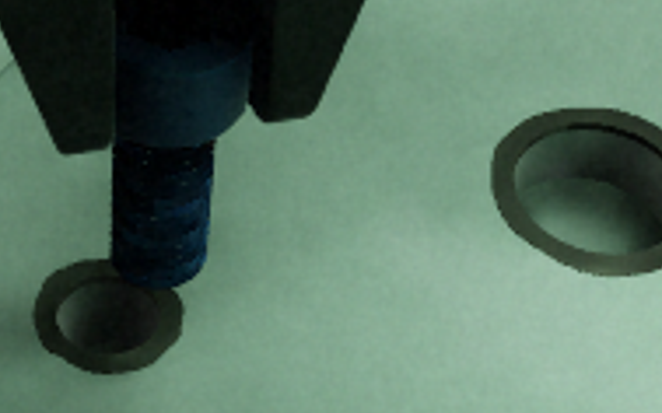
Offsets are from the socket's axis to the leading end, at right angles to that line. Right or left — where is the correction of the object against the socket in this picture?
Left

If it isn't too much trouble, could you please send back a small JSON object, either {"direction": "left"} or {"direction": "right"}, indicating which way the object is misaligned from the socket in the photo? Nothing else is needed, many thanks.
{"direction": "right"}
